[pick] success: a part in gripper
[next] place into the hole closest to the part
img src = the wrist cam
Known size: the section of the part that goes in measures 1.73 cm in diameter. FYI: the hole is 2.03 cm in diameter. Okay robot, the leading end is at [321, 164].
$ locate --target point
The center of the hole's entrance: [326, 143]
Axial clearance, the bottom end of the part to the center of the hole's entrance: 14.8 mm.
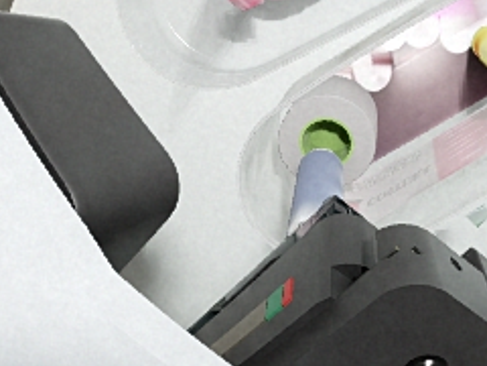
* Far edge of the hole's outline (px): [319, 165]
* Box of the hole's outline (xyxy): [302, 120, 351, 165]
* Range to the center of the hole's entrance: 22.7 cm
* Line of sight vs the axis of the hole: 20.9°
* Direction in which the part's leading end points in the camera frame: [0.08, -0.29, 0.95]
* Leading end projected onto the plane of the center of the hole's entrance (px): [325, 151]
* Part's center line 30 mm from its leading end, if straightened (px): [311, 198]

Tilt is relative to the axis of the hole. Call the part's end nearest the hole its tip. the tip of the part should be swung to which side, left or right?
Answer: right

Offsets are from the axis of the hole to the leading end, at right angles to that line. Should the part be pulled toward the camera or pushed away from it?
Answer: pulled

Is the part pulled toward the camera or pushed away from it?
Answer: pushed
